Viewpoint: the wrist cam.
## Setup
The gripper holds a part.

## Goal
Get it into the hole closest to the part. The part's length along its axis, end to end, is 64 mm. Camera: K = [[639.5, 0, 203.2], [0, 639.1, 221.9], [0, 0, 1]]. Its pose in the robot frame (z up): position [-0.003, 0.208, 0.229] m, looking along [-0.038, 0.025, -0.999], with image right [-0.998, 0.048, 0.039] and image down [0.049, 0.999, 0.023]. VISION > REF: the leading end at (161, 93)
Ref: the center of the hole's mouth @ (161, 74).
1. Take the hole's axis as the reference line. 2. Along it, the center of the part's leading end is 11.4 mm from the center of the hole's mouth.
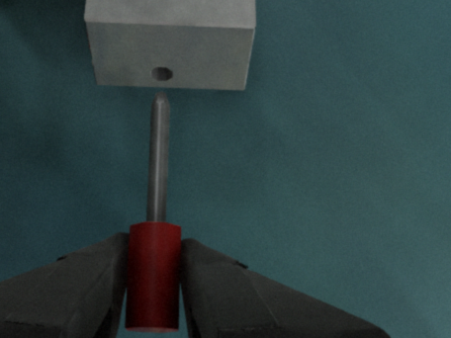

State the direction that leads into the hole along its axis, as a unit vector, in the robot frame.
[-0.07, -0.90, -0.42]
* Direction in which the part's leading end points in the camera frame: [0.02, -0.97, 0.26]

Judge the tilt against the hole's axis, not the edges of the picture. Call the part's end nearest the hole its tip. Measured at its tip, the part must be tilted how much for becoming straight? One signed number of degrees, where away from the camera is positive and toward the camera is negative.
+8°

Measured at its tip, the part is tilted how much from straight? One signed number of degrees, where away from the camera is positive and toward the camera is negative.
-8°
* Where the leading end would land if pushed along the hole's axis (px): (162, 59)

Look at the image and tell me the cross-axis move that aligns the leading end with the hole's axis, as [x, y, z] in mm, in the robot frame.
[0.6, 2.9, -6.3]

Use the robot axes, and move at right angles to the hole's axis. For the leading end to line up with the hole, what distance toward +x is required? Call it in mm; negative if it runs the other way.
0.6

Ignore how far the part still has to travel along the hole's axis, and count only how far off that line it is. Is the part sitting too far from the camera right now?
No

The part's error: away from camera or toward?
Toward the camera.
